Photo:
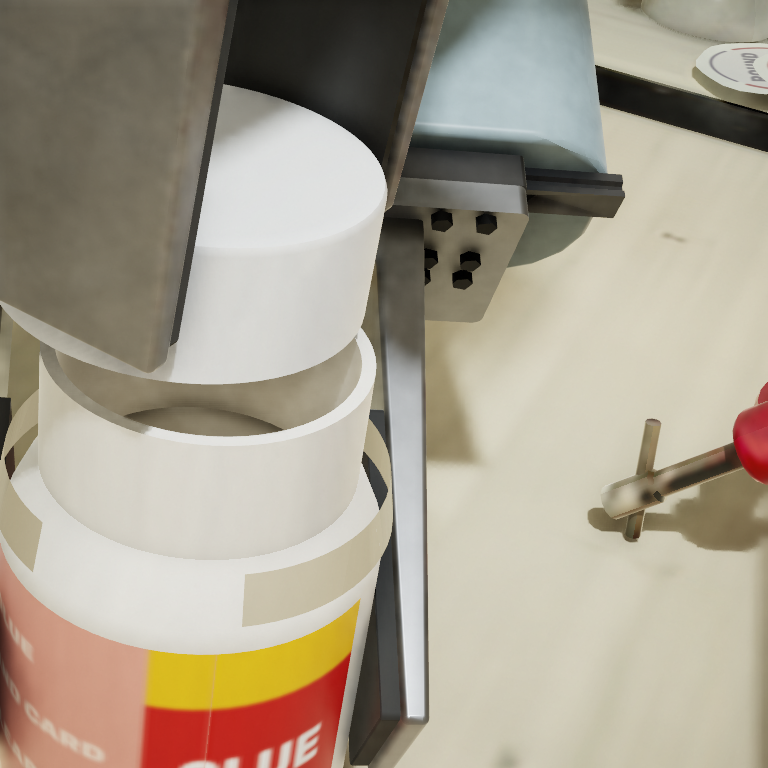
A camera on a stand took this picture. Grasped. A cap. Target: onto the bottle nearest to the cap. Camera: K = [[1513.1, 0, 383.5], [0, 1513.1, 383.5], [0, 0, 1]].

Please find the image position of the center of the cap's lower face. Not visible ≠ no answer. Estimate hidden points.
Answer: [181, 280]
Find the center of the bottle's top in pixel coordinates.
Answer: [211, 345]
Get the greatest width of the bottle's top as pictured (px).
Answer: 338 px
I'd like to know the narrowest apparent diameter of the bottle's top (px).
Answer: 175 px
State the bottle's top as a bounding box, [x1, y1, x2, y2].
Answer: [40, 264, 375, 442]
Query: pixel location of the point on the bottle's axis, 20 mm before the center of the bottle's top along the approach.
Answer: [223, 217]
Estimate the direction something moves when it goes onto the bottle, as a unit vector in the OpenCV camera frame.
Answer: [-0.14, 0.83, 0.53]
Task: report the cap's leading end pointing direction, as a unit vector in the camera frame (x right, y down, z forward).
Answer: [-0.17, 0.83, 0.53]
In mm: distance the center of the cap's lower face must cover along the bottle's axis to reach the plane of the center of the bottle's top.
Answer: 5.8 mm
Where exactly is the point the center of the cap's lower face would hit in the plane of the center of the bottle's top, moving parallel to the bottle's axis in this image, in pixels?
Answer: [178, 315]
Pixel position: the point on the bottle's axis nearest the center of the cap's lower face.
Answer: [214, 310]
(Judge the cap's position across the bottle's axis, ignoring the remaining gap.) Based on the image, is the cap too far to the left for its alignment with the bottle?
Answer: Yes
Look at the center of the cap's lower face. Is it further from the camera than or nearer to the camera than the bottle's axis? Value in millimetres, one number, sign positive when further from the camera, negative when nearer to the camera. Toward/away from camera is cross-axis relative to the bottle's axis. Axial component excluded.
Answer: 7.5
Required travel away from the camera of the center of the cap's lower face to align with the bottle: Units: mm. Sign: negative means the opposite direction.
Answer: -7.5
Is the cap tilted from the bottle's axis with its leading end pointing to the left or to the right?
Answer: left
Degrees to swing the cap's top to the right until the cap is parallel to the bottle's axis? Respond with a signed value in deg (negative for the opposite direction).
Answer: -2
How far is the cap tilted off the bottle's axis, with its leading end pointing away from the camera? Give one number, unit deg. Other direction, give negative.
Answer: 0
